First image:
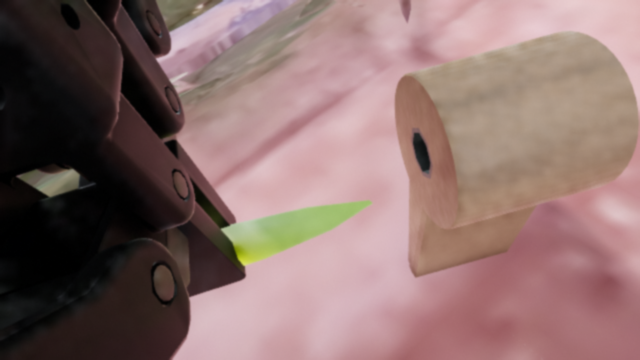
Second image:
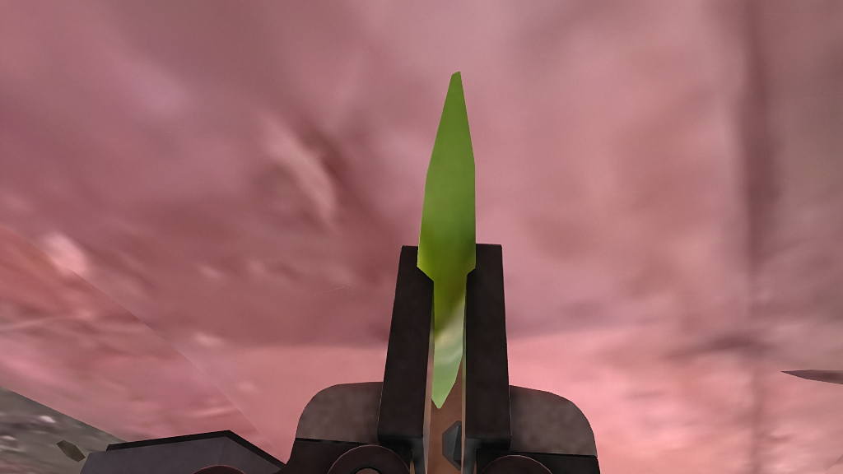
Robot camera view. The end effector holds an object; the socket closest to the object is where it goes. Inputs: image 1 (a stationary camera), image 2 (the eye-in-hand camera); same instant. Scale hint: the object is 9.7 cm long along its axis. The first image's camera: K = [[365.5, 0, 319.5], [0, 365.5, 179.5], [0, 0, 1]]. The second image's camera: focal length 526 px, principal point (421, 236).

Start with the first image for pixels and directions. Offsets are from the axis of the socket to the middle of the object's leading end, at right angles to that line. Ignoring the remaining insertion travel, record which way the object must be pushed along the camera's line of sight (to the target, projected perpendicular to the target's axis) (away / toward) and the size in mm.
Away, 1.9 mm

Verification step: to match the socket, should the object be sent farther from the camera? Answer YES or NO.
YES

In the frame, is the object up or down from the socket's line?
It's down from the line in the frame.

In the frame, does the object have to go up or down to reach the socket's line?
It has to go up in the frame.

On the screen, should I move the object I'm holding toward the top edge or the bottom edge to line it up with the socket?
top

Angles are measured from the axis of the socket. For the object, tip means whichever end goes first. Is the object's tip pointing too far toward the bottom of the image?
No

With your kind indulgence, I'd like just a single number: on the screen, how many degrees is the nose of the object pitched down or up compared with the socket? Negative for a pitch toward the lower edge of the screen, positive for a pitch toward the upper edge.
+2°

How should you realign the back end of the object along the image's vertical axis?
Tilt it up
